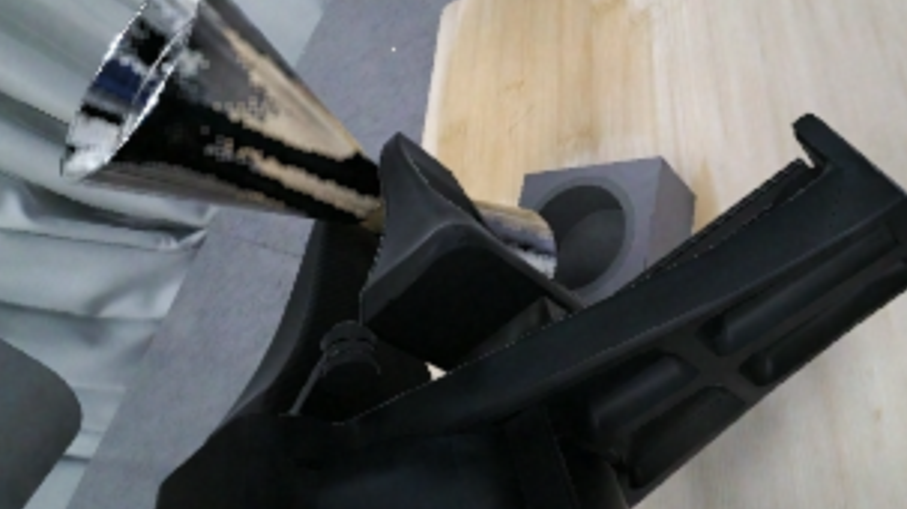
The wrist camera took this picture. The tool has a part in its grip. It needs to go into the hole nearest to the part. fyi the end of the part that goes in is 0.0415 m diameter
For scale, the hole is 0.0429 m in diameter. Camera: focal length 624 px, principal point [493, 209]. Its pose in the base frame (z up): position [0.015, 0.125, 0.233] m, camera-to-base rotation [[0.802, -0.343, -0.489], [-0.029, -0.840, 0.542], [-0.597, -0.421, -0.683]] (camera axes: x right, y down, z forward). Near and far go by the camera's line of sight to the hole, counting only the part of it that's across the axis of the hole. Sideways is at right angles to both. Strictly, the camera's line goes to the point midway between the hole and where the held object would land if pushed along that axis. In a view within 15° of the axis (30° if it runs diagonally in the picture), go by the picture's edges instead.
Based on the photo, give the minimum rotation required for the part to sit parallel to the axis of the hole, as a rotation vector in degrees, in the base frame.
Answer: [-1, 1, 0]
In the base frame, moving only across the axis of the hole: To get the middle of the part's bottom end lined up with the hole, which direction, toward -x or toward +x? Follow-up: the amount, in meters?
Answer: +x, 0.006 m
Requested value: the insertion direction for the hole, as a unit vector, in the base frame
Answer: [0.00, 0.00, -1.00]
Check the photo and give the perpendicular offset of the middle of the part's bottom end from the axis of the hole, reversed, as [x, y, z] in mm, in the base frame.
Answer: [5.9, 27.7, 0.0]
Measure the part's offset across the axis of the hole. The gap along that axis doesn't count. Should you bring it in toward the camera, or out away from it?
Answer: Out away from it
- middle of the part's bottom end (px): [499, 269]
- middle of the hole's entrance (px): [572, 236]
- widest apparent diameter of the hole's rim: 115 px
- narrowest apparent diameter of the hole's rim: 89 px
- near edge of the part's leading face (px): [541, 302]
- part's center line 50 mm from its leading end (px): [380, 205]
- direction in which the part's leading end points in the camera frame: [0.61, 0.39, 0.69]
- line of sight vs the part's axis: 43°
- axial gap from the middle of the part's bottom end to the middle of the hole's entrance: 0.040 m
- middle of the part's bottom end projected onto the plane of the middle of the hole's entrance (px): [566, 309]
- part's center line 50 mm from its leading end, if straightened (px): [383, 200]
